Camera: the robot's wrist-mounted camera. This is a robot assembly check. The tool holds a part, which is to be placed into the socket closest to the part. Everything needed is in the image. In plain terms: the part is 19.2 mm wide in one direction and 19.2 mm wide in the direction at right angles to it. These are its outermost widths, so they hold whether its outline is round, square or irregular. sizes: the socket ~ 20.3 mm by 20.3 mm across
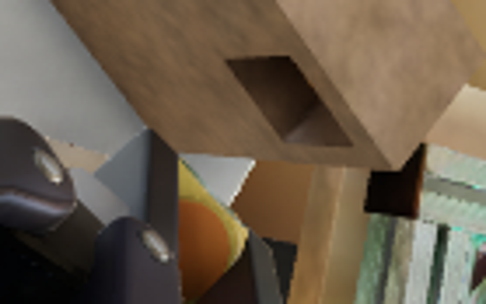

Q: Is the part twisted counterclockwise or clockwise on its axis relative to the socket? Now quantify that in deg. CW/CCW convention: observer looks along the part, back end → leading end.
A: Counterclockwise, 5 deg
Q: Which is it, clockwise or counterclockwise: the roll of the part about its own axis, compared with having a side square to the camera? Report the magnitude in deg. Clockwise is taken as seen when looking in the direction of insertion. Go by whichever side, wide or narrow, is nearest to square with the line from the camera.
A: Clockwise, 21 deg
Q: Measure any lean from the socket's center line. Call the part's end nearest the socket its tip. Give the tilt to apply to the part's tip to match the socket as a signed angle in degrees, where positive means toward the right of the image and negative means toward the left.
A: -4°
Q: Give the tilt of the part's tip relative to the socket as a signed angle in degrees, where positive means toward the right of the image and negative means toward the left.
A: +4°
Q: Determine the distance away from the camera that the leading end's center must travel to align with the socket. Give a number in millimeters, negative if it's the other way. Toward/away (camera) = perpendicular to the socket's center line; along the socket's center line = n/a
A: -5.3
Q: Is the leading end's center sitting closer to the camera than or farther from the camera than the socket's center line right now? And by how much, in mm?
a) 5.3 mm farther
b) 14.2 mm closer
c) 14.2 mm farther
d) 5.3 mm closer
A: a
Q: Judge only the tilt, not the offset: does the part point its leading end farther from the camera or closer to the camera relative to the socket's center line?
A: Closer
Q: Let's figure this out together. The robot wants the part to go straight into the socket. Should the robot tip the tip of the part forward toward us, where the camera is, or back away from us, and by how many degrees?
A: Back away from us, 23 degrees.
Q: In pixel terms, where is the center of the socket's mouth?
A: [287, 102]
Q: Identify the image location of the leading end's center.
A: [210, 190]
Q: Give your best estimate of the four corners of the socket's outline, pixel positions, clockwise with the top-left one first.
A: [222, 58], [290, 55], [356, 148], [284, 143]
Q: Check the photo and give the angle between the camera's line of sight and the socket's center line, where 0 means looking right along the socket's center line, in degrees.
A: 64 deg
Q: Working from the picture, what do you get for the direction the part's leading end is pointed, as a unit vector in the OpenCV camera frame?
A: [0.72, -0.68, 0.14]
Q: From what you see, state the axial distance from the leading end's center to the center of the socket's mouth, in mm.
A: 19.1 mm
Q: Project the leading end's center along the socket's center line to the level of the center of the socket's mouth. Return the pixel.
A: [279, 112]
